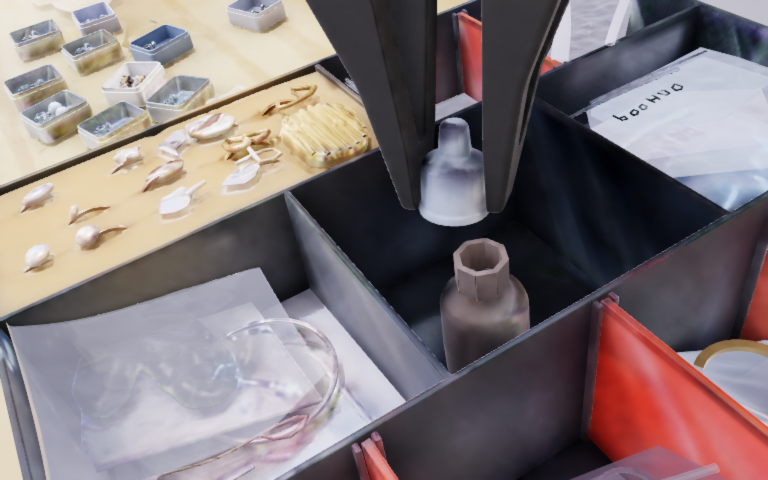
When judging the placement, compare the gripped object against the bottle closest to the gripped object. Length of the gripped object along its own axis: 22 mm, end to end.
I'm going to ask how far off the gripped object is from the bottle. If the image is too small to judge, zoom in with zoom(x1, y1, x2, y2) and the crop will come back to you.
zoom(310, 80, 570, 340)
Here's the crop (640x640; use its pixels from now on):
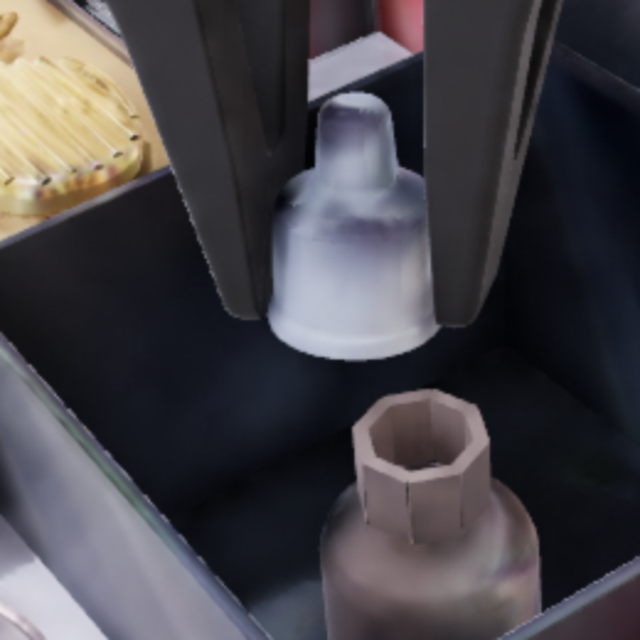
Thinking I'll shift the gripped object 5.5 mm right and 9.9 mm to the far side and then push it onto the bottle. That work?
Not yet. That move goes the wrong way. Swing the gripped object's tail end 4° left and 11° to the near side, pivoting on its lower end. Move the gripped object 5.5 mm right and 9.9 mm to the near side. Then push it straight on.
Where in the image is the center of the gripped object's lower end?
(354, 318)
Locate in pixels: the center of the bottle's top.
(420, 434)
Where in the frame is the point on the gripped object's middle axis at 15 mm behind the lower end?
(353, 173)
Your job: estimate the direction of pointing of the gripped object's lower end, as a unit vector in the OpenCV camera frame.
[0.05, 0.86, 0.51]
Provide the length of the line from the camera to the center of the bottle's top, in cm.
16.7 cm
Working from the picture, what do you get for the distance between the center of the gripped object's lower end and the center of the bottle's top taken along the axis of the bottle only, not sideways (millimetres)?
6.4
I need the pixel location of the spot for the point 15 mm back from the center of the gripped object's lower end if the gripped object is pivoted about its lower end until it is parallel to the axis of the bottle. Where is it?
(343, 190)
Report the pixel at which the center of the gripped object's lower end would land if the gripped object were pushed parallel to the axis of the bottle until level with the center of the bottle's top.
(358, 368)
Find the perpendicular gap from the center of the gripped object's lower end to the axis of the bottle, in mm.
11.3
